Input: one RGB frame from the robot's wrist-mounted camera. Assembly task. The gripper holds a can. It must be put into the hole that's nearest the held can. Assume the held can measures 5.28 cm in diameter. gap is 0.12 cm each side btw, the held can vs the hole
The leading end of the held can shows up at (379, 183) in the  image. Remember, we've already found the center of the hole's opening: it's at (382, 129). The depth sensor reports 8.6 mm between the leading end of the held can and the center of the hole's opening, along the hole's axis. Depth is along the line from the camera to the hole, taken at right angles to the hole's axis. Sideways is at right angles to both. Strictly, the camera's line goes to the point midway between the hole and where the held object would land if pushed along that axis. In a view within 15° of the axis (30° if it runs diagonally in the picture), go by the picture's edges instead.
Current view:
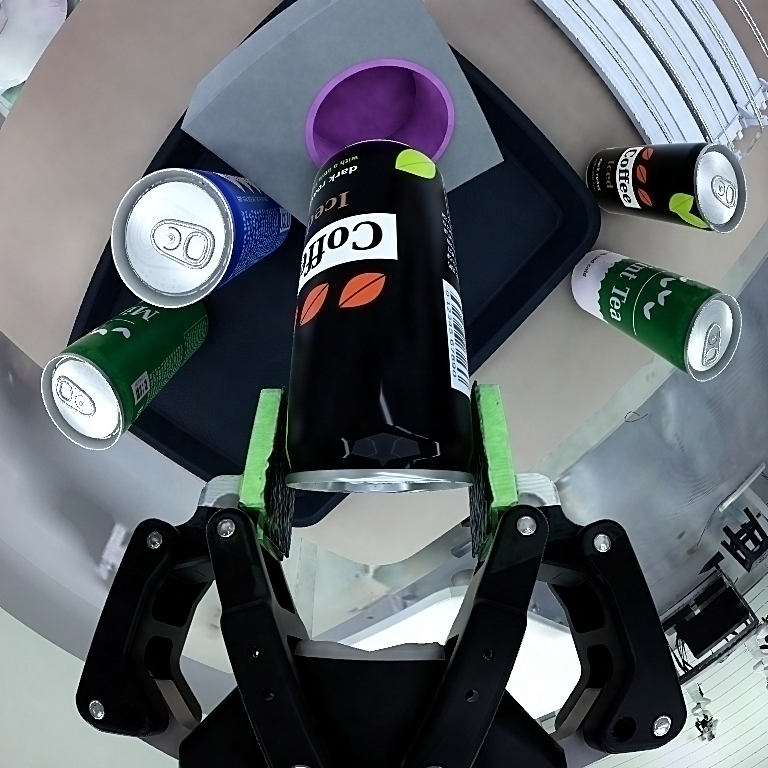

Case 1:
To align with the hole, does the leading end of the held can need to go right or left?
Right

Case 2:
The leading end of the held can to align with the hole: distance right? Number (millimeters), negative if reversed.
13

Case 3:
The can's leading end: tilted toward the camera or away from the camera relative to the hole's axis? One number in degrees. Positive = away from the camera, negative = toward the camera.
-1

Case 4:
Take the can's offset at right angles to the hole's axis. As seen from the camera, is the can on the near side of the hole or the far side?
far

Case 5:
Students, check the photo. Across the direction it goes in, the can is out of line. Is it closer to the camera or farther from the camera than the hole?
Farther
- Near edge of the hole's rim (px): (350, 75)
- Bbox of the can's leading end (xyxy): [321, 137, 436, 221]
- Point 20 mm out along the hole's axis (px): (398, 151)
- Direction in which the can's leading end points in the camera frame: [-0.01, -0.95, 0.33]
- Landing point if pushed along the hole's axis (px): (373, 173)
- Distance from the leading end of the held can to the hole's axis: 22 mm
